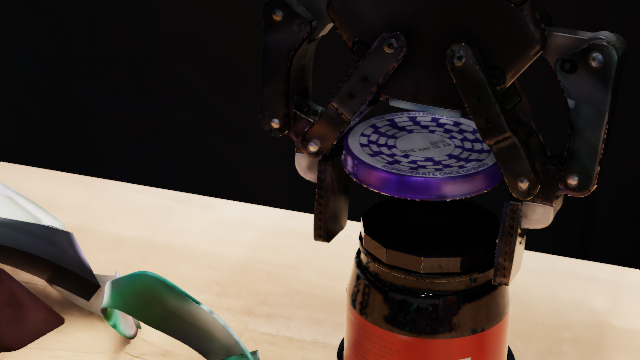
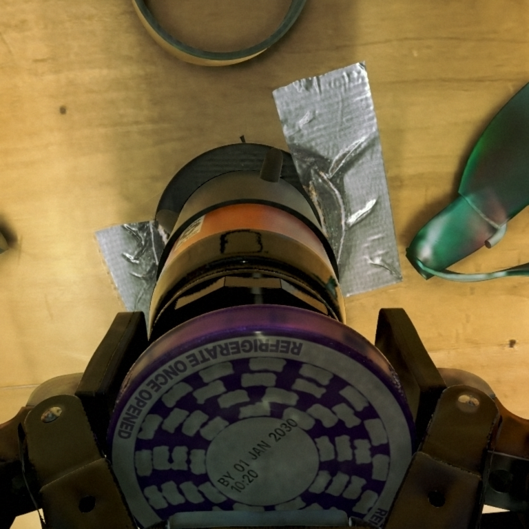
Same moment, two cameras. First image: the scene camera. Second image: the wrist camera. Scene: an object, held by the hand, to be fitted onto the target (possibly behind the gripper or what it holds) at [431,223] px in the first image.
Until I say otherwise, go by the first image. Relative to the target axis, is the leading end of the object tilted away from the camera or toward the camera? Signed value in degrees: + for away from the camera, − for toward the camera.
1

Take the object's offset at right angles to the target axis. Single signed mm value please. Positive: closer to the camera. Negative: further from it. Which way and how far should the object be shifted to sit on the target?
-4

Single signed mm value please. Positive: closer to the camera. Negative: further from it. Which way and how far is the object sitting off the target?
4

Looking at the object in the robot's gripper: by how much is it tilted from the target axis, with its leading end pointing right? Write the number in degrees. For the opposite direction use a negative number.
0

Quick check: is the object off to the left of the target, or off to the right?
It's off to the left.

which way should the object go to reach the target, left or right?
right

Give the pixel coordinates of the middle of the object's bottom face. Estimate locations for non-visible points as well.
(423, 162)

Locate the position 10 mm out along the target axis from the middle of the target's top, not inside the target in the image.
(432, 202)

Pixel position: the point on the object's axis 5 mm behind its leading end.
(424, 151)

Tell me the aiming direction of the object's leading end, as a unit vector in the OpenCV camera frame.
[-0.01, 0.89, 0.45]

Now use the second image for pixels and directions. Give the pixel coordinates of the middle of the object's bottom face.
(262, 436)

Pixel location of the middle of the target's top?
(248, 378)

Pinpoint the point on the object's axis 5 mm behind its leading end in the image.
(262, 452)

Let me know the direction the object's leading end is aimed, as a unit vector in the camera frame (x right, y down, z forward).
[-0.01, -0.34, 0.94]

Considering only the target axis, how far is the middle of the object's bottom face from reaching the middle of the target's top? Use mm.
29 mm

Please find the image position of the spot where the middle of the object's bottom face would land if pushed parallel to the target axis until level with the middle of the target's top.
(259, 363)

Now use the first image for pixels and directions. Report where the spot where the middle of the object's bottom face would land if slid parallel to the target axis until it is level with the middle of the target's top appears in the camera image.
(420, 226)

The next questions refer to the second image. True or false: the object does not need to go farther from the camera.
False

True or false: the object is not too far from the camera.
True
